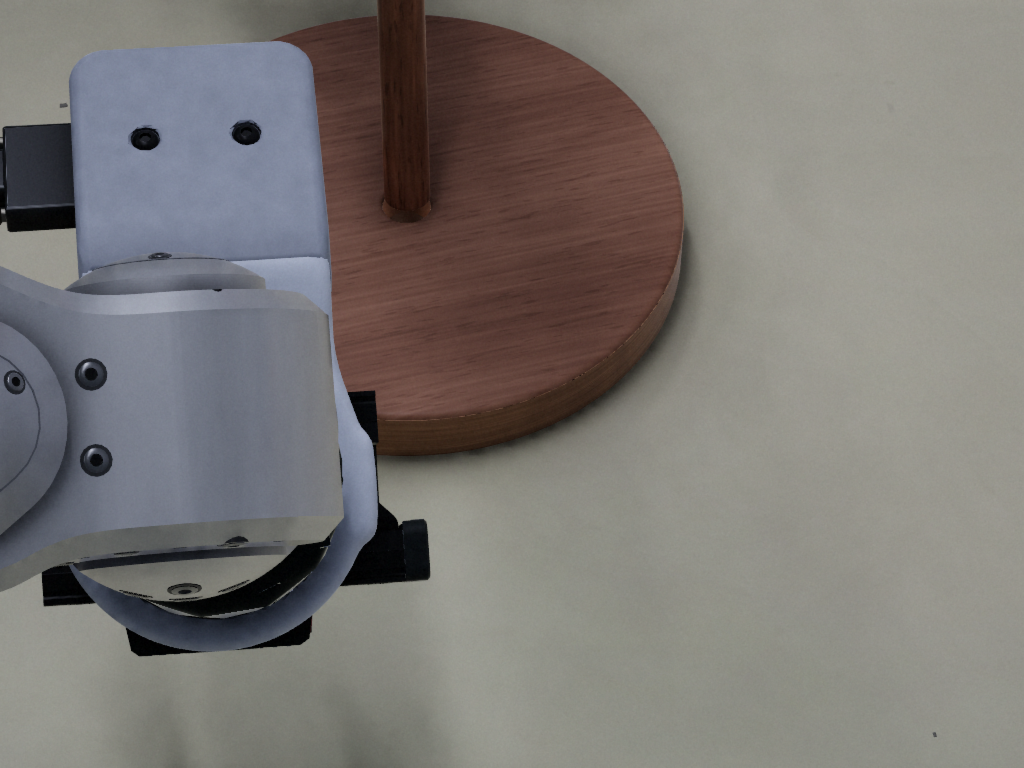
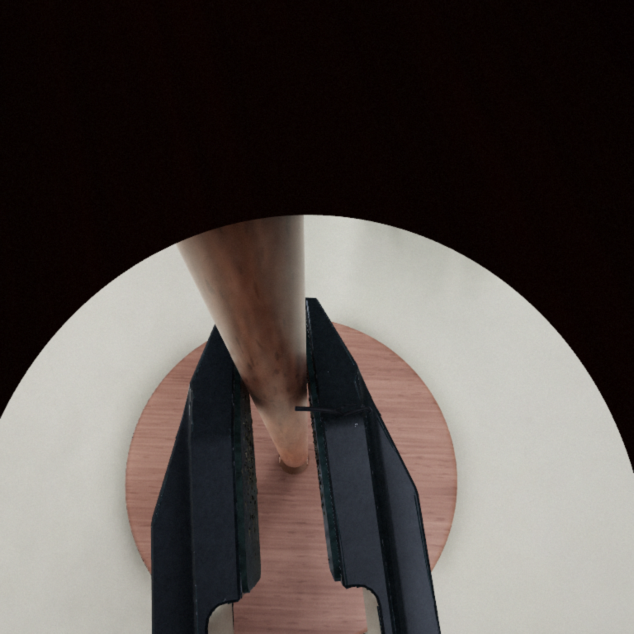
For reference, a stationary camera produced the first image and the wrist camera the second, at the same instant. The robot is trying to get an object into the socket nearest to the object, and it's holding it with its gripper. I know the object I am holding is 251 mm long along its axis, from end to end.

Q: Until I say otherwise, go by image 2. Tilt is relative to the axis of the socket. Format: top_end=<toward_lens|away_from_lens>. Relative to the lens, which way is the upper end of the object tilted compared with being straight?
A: top_end=toward_lens
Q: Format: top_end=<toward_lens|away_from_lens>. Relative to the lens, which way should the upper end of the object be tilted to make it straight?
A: top_end=away_from_lens
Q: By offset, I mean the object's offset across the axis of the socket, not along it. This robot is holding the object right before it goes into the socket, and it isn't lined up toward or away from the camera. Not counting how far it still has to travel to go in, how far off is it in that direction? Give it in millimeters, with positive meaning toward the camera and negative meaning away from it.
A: -1.7 mm
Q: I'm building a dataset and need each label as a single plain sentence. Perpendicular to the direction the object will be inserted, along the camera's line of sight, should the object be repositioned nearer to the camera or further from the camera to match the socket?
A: It should be repositioned nearer to the camera.
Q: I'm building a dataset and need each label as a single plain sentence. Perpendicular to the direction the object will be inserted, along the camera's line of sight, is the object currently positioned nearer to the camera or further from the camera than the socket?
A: It is positioned further from the camera.
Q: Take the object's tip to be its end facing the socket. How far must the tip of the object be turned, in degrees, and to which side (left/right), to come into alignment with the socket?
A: 2 degrees, left
